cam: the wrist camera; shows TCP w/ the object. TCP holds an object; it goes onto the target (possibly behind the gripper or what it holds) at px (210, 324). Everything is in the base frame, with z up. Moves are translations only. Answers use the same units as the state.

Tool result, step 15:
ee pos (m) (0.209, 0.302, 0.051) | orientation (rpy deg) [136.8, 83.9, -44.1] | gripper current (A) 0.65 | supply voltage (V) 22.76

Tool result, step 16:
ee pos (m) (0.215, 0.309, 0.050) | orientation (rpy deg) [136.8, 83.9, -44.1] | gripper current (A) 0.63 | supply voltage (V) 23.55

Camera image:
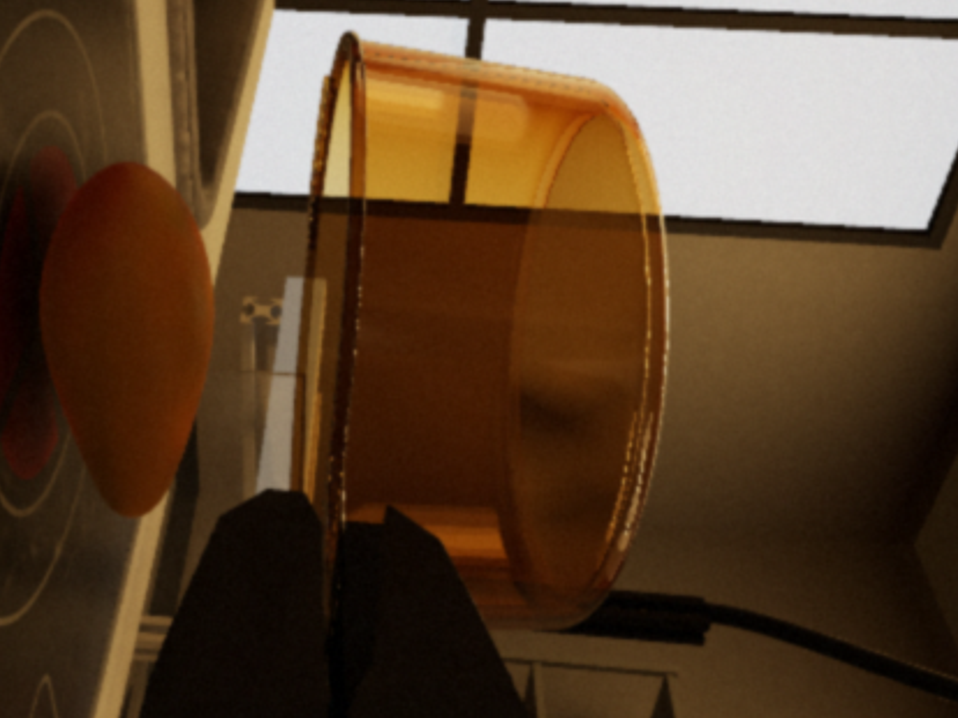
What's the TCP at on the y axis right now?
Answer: 0.309
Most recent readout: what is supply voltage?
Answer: 23.55 V
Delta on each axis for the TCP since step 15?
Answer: (0.006, 0.007, -0.001)
